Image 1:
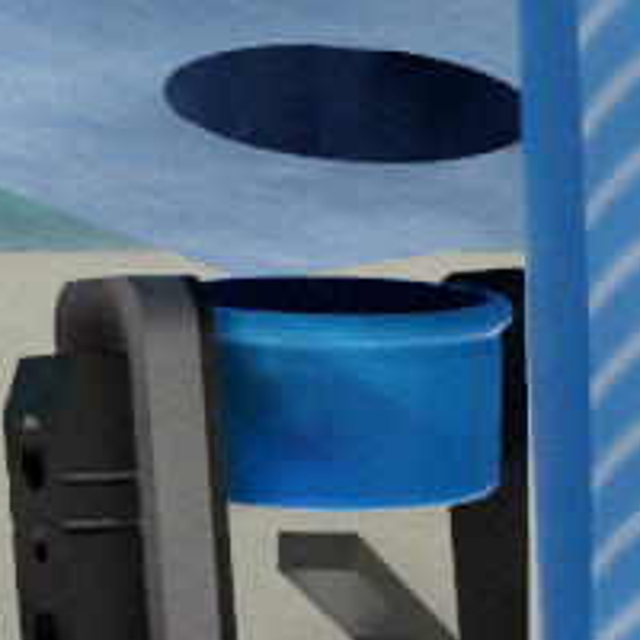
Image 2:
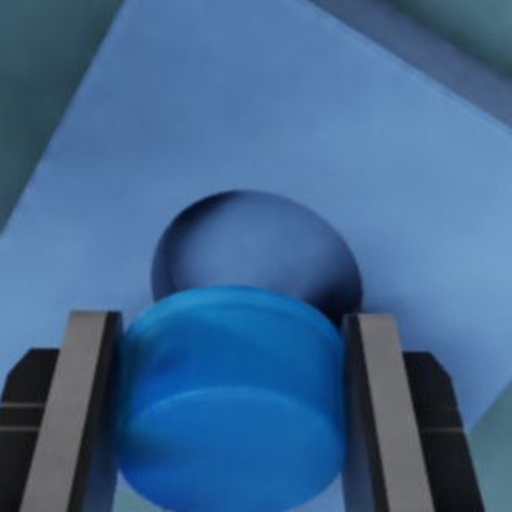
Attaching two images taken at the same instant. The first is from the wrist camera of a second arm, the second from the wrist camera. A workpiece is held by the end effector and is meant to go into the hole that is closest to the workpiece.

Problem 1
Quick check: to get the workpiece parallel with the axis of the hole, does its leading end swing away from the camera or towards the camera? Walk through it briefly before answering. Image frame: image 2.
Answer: Leading end at (233, 358)
10 mm back along its center line: (231, 415)
If it were straight, that would be at (219, 397)
The difference has a component of 15.2 px away from the camera
At about 6.15 px/mm, that's 15.2 / 6.15 = 2.5 mm
Its tail end leans asin(2.5 / 10) = 14° that way, so its leading end points towards the camera
Final answer: Away
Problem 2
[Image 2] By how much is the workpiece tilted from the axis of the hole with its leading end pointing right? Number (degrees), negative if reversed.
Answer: -14
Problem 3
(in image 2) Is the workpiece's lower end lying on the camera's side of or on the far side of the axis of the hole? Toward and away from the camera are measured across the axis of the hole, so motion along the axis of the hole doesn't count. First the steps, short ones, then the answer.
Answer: Image 2: leading end at (233, 358), hole at (255, 289)
Image 1: leading end at (332, 291), hole at (352, 106)
Let g be the gap along the axis, d the offset away from image 2's camera, and s the offset to the right in image 2
s ≈ 0.5 mm
In image 2 it looks 10.3 mm out along the axis: 0.49 g + 0.87 d = 10.3
In image 1 it looks 16.2 mm out along the axis: 0.96 g + 0.23 d + 0.18 s = 16.2
Solving: g = 16.1 mm, d = 2.8 mm
Final answer: Far side
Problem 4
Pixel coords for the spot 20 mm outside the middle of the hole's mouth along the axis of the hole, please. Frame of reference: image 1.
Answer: (347, 327)
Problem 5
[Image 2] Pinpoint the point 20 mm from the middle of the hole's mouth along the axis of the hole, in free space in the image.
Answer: (230, 355)
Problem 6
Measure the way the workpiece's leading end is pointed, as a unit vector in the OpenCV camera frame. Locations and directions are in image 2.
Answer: [-0.04, -0.64, 0.77]
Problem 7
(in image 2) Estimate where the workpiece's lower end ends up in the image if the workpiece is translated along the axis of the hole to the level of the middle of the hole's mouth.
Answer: (253, 305)
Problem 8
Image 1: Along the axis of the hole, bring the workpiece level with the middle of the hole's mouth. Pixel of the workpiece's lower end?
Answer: (337, 113)
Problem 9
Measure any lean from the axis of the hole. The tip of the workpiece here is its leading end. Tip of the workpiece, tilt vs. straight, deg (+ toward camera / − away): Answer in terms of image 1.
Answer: 20°
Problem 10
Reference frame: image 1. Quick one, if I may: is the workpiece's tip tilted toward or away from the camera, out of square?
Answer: Toward
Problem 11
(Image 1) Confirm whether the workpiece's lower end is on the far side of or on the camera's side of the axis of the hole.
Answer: Far side
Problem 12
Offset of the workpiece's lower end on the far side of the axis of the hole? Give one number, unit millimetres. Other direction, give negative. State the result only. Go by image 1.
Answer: 2.5
